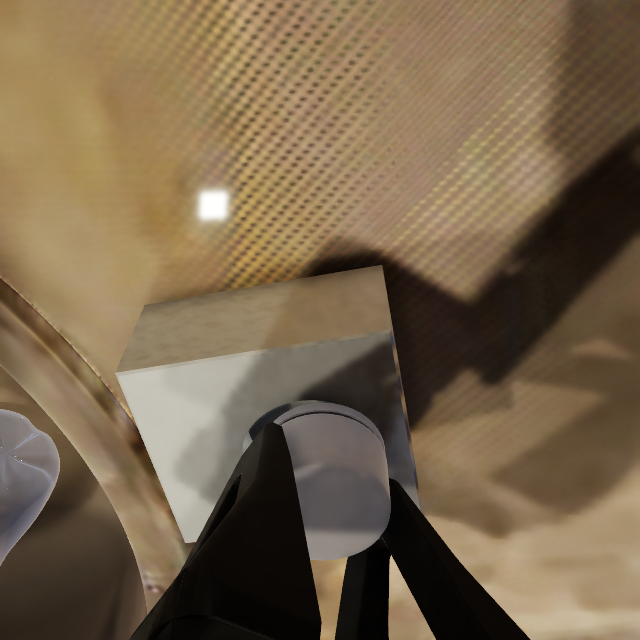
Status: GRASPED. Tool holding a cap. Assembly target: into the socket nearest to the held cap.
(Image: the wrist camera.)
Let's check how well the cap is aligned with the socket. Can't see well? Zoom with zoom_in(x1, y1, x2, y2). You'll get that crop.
zoom_in(170, 260, 490, 580)
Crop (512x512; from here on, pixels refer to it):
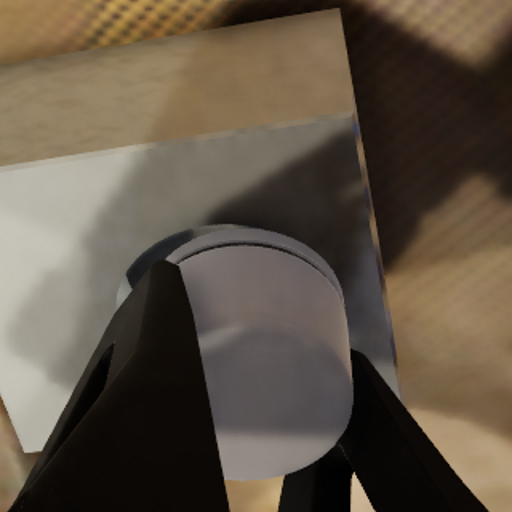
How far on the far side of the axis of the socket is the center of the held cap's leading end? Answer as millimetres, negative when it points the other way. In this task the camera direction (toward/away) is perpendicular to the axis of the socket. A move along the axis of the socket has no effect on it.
-3.6
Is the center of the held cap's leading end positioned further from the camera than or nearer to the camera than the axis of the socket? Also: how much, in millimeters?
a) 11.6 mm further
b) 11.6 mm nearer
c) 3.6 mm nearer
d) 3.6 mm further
c
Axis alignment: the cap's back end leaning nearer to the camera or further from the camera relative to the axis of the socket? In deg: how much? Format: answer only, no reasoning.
nearer, 1°
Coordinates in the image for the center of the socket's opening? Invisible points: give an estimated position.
(227, 313)
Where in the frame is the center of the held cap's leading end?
(245, 306)
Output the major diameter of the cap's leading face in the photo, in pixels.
197 px
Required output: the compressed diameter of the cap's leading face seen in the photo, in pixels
151 px
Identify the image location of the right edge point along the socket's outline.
(338, 315)
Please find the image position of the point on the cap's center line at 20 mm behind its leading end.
(243, 401)
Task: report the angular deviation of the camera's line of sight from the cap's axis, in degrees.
41°
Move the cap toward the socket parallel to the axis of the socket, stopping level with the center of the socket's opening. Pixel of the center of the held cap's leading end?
(245, 296)
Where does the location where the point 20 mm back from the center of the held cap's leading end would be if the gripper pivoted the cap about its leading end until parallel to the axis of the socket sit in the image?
(244, 402)
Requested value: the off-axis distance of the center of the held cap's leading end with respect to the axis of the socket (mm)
4.6 mm
